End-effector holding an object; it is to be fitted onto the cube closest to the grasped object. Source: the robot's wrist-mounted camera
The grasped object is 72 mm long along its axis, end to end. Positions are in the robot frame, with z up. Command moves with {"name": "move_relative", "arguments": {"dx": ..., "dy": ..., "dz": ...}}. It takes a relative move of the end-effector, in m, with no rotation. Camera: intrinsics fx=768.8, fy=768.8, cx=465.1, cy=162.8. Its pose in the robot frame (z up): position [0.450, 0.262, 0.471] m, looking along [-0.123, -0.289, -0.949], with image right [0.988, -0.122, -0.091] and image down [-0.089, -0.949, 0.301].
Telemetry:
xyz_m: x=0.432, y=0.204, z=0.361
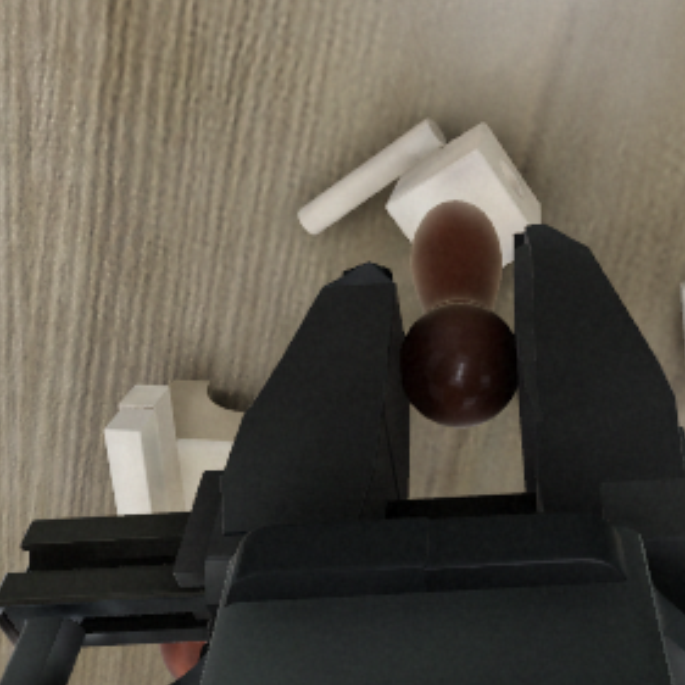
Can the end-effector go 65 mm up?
{"name": "move_relative", "arguments": {"dx": 0.000, "dy": 0.000, "dz": 0.065}}
